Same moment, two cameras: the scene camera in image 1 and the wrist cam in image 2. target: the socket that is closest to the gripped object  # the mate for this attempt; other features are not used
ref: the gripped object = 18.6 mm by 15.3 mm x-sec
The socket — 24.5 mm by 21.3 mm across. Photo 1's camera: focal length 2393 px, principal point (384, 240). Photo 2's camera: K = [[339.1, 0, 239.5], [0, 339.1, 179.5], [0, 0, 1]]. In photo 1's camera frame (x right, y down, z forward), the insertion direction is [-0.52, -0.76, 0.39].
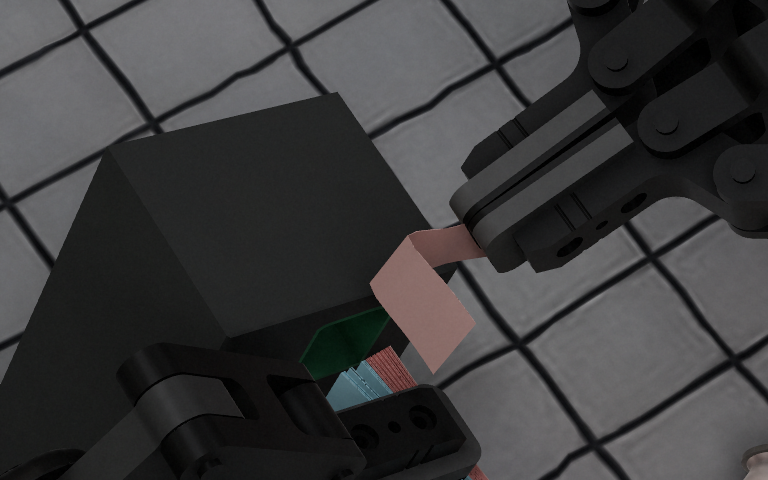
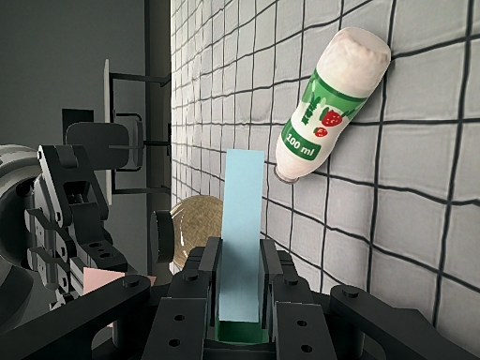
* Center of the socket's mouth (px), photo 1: (340, 346)
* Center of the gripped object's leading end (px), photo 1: (350, 379)
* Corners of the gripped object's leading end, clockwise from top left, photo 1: (342, 370), (388, 343), (359, 388), (314, 416)
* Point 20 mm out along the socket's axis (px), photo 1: (386, 416)
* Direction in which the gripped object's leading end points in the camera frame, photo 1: [-0.66, -0.70, 0.27]
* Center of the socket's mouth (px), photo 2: (243, 327)
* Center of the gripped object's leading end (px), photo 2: (237, 314)
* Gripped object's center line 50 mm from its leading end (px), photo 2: (243, 205)
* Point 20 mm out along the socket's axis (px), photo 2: (245, 289)
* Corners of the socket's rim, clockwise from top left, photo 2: (218, 313), (266, 316), (270, 344), (215, 341)
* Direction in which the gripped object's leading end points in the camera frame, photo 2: [-0.05, 1.00, 0.00]
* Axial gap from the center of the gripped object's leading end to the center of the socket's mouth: 10.3 mm
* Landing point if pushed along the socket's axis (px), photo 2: (236, 334)
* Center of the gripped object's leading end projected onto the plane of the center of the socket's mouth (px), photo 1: (327, 344)
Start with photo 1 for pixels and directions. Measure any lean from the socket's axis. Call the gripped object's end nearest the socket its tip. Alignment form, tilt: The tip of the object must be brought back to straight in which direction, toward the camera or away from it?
The tip must be brought back 7° away from the camera.
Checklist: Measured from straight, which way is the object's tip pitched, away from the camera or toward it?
The tip is pitched 7° toward the camera.
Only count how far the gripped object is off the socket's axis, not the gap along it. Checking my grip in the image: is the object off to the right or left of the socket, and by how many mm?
Left, 2.2 mm
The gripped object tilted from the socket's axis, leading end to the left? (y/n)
Yes
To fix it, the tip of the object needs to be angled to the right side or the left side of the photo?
It needs to be angled to the right side.
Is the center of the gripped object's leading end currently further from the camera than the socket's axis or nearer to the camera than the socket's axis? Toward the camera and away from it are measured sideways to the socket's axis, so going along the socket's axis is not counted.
Nearer
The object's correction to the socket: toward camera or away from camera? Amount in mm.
Away from camera, 5.6 mm.
